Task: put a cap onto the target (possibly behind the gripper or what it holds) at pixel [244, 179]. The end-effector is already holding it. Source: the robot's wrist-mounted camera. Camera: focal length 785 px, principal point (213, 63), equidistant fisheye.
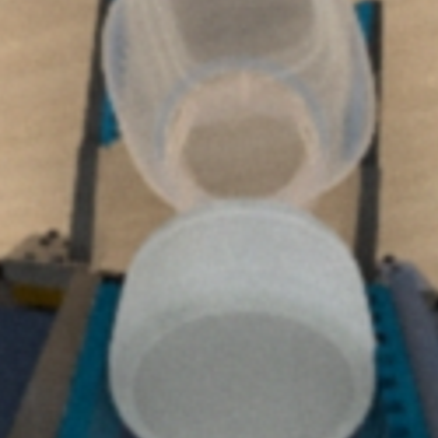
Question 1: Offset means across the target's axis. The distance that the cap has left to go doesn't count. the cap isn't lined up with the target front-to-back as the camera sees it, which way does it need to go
forward, toward the camera
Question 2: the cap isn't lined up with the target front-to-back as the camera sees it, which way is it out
back, away from the camera
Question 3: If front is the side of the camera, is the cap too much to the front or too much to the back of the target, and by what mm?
Too much to the back, 7.4 mm.
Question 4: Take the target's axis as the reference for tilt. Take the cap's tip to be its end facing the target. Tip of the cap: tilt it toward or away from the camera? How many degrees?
Away, 6°
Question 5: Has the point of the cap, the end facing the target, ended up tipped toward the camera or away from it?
Toward the camera
